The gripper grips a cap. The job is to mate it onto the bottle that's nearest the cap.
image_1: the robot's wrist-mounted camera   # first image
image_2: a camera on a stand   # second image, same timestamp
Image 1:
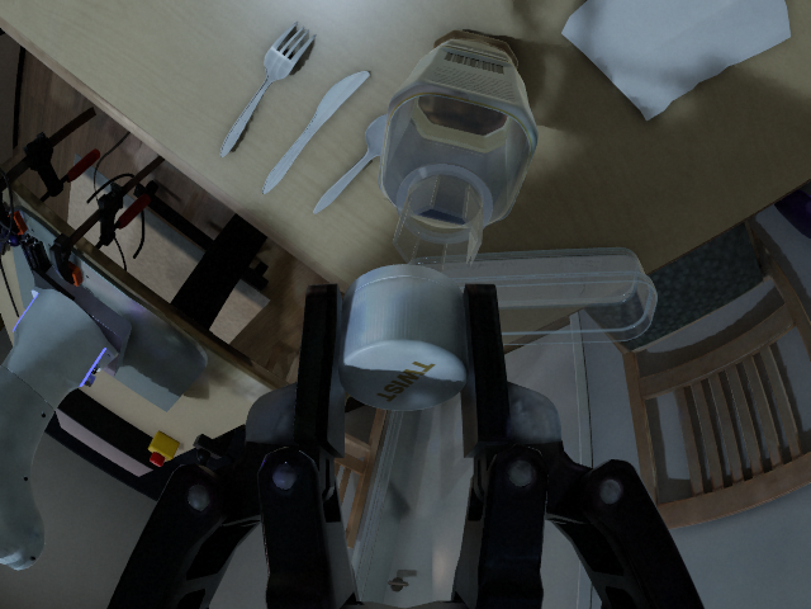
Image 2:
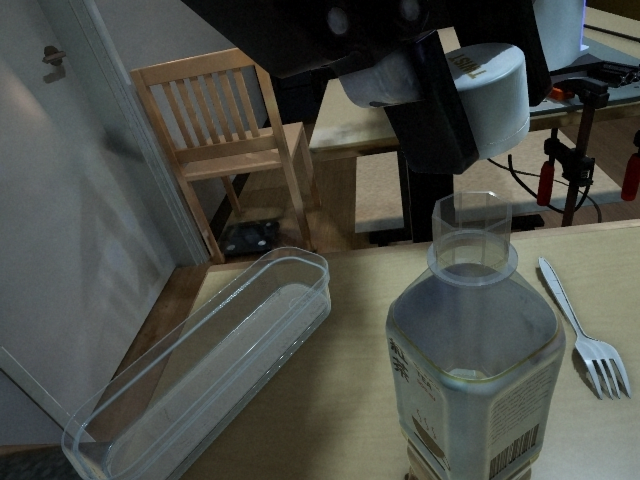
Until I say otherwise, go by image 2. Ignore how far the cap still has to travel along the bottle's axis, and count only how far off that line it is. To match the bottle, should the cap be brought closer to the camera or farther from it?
Closer

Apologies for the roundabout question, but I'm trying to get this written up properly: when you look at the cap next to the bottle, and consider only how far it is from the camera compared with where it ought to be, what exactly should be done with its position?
Move it closer to the camera

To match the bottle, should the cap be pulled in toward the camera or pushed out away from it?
Pulled in

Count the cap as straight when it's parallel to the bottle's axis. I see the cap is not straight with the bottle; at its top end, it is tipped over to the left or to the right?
It is tipped to the left.

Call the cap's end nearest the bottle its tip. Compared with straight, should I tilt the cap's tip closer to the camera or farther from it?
Closer to the camera.

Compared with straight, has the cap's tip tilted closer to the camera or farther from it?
Farther from the camera.
